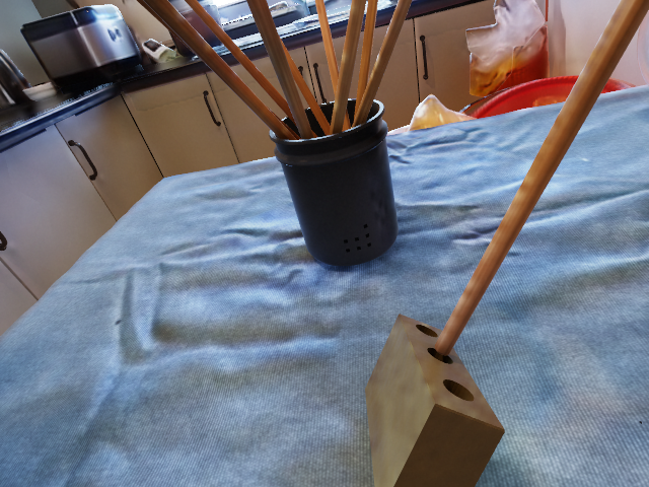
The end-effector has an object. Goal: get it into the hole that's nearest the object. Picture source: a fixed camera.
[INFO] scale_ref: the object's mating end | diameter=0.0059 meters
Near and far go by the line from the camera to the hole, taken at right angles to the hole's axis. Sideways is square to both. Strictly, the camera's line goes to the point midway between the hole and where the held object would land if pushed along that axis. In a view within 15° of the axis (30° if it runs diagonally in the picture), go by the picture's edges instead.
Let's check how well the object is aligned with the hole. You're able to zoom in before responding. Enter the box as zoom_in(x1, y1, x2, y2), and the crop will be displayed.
zoom_in(380, 280, 490, 390)
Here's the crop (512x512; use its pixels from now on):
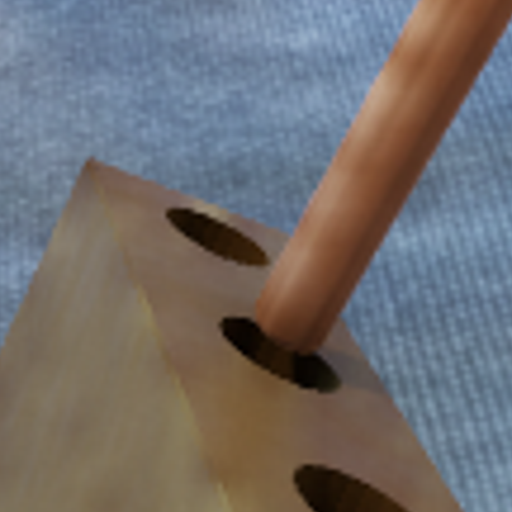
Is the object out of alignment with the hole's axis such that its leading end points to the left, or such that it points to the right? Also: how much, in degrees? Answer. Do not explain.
Left, 3°
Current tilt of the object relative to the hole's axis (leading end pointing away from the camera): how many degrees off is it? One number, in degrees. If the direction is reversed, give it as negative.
+4
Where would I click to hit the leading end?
(281, 337)
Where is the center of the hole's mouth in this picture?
(279, 353)
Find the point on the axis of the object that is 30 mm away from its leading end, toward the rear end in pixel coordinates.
(468, 2)
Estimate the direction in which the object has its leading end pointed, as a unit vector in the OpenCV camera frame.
[-0.36, 0.89, 0.28]
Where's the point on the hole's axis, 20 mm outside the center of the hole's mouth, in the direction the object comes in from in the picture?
(391, 123)
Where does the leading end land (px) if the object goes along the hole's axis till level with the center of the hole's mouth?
(276, 347)
